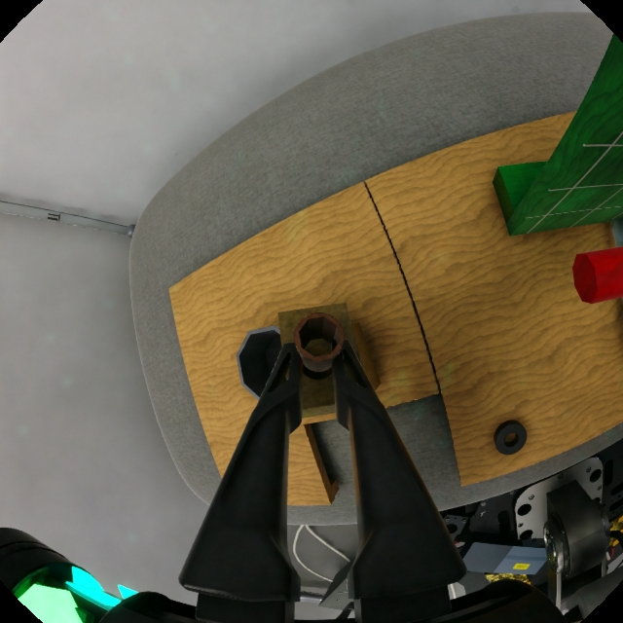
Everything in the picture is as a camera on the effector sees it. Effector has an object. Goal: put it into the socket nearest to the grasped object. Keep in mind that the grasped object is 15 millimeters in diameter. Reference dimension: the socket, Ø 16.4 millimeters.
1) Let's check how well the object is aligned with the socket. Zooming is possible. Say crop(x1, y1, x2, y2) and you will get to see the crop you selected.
crop(240, 240, 400, 400)
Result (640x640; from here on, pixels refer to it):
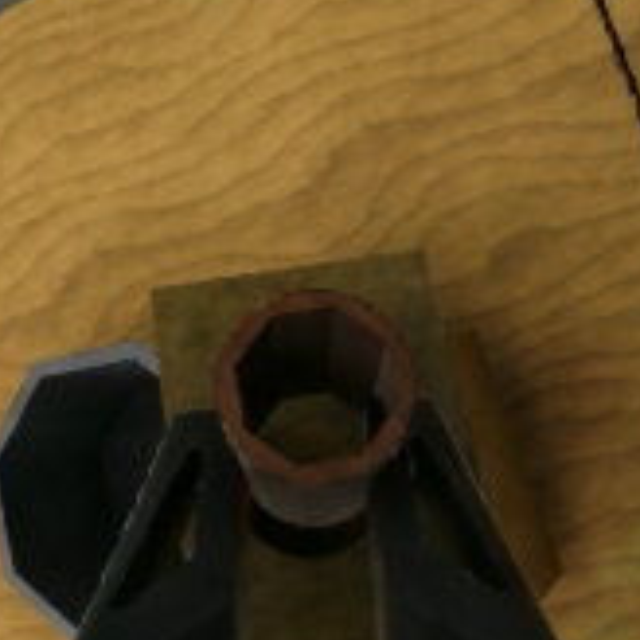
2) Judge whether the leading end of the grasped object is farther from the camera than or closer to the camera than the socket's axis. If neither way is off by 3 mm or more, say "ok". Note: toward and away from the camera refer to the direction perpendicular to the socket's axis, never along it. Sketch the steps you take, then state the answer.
Leading end at (314, 452), socket at (309, 488)
Gap along the axis ≈ 16.4 mm
Pushed straight in, it lands at (312, 504)
Its miss has a component of 16.0 px closer to the camera
Scale that way ≈ 8.35 px/mm
Offset = 16.0 / 8.35 = 1.9 mm
Answer: ok
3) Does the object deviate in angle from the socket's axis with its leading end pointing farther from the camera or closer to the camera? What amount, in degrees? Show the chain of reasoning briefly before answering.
Leading end at (314, 452)
30 mm back along its center line: (316, 384)
If it were straight, that would be at (318, 307)
The difference has a component of 73.5 px closer to the camera
At about 12.02 px/mm, that's 73.5 / 12.02 = 6.1 mm
Its back end leans asin(6.1 / 30) = 12° that way, so its leading end points farther from the camera
Answer: 12° farther
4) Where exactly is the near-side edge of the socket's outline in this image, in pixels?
(307, 558)
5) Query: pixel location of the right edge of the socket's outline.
(382, 489)
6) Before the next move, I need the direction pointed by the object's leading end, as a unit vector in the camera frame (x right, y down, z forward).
[0.02, 0.31, 0.95]
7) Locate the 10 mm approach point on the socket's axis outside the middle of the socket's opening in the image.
(309, 456)
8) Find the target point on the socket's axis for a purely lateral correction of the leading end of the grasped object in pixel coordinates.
(310, 434)
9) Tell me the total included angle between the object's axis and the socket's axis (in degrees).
12
